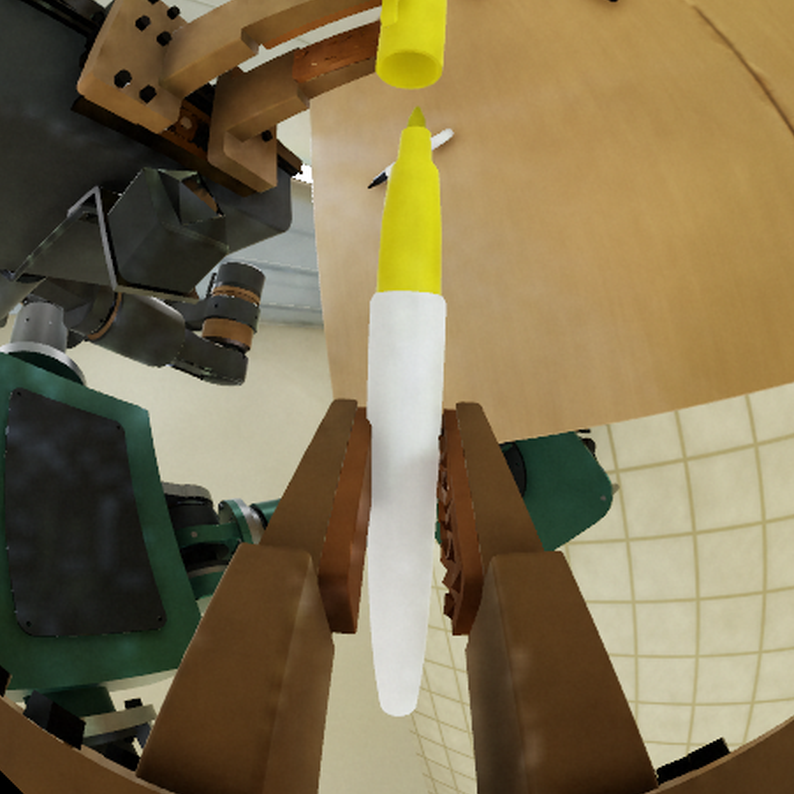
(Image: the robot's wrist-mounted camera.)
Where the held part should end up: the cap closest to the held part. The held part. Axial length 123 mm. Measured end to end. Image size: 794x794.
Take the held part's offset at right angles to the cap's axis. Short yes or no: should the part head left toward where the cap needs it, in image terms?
Yes

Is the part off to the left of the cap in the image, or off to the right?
It's off to the right.

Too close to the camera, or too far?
Too close.

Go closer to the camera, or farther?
Farther.

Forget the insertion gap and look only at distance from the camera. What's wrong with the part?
Too close to the camera.
